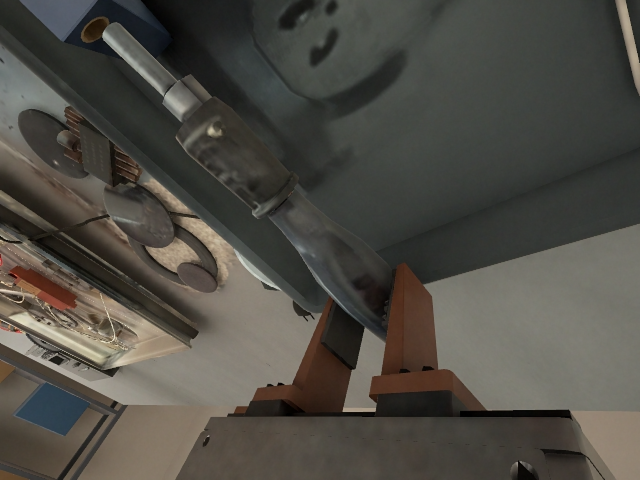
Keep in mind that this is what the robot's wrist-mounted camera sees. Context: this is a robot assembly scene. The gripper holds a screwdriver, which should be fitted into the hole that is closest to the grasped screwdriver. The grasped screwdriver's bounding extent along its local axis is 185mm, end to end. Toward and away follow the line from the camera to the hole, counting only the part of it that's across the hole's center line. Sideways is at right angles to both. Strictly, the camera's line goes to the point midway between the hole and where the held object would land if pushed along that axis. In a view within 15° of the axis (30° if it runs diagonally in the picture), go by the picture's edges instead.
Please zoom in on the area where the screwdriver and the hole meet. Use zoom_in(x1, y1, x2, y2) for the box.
zoom_in(40, 0, 210, 170)
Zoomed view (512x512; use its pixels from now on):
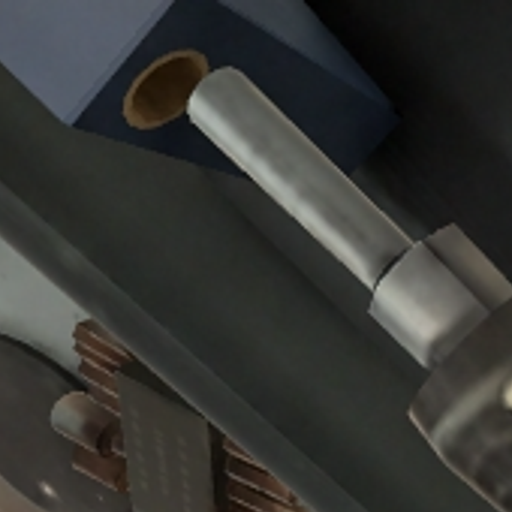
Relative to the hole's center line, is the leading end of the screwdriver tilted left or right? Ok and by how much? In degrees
Left, 1°
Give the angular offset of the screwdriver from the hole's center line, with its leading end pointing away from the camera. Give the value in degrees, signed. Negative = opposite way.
0
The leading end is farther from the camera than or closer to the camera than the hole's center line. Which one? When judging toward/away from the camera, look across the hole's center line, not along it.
Closer
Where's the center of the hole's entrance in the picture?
[167, 90]
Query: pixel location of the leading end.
[210, 91]
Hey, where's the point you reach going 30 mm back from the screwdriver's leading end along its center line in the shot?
[436, 321]
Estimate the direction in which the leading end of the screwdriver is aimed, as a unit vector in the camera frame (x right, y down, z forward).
[-0.64, -0.66, -0.40]
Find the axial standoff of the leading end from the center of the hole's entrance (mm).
4.3 mm
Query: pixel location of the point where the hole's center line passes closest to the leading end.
[201, 126]
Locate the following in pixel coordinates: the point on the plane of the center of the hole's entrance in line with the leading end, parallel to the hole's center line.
[174, 53]
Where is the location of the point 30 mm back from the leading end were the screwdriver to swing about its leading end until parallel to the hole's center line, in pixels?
[432, 324]
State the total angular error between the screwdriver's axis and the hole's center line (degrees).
1°
